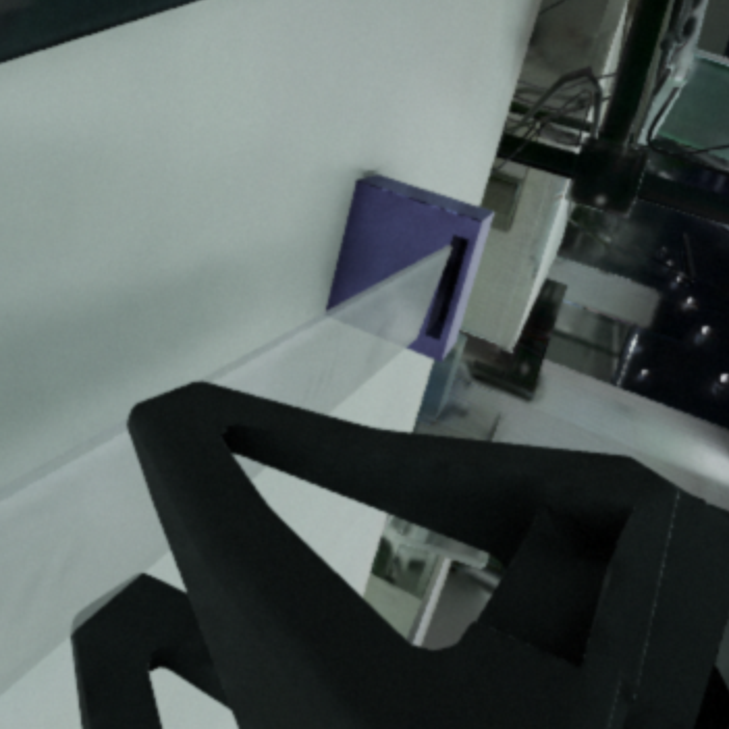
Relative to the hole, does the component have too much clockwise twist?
Yes.
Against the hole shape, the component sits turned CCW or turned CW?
CW
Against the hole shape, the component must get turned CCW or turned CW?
CCW
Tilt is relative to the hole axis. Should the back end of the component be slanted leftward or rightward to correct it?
It should be slanted rightward.
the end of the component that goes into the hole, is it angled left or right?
right
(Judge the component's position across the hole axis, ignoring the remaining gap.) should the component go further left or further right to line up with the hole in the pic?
further right
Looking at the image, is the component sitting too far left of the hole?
Yes
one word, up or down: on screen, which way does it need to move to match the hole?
down
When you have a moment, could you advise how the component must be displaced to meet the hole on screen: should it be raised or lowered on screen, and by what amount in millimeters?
Lowered, 2.7 mm
